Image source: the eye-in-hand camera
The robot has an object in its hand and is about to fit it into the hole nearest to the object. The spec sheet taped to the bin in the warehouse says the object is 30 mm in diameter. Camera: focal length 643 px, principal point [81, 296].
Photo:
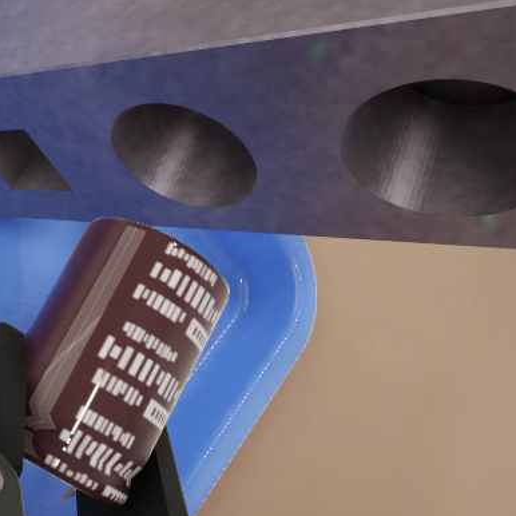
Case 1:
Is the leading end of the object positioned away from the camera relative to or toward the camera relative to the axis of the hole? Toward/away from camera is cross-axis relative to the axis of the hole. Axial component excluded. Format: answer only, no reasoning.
toward
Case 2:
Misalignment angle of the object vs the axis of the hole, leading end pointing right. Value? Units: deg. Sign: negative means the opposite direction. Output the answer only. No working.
3
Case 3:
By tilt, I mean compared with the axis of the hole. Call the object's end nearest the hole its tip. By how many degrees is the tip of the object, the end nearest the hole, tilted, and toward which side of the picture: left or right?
3° to the right
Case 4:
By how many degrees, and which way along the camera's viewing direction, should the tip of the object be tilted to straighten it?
7° away from the camera
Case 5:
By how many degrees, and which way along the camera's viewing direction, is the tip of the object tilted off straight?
7° toward the camera
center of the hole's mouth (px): [181, 159]
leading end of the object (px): [159, 259]
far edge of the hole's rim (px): [165, 196]
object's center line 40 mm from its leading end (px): [56, 447]
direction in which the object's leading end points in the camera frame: [0.48, -0.85, 0.22]
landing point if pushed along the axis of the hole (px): [215, 137]
